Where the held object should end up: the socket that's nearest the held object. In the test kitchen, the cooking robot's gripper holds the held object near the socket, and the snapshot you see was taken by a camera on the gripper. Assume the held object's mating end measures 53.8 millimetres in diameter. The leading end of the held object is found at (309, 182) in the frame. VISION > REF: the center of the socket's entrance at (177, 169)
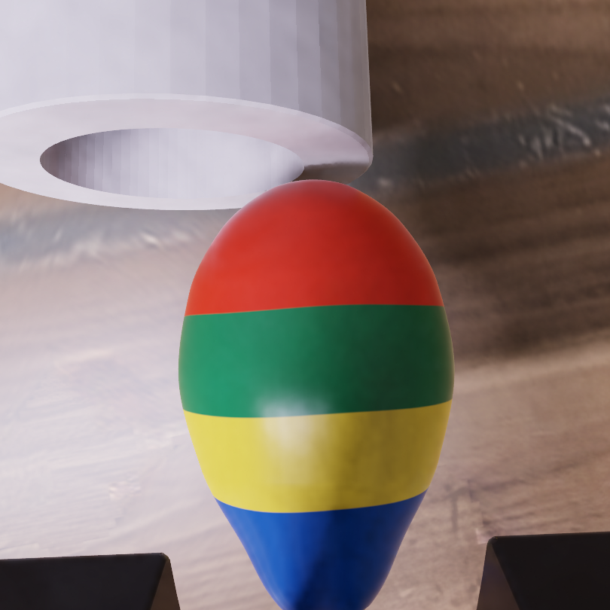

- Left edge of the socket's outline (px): (44, 170)
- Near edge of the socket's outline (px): (161, 128)
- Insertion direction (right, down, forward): [-0.03, -0.98, 0.17]
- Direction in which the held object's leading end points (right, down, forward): [-0.04, -0.98, 0.17]
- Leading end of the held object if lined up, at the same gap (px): (177, 186)
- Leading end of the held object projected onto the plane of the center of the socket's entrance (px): (308, 166)
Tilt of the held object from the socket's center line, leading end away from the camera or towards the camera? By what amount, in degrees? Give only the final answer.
0 degrees
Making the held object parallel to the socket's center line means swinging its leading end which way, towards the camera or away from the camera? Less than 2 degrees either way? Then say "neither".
neither
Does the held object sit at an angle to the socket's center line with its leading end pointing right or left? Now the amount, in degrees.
1 degree left
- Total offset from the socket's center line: 29.1 mm
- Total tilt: 1 degree
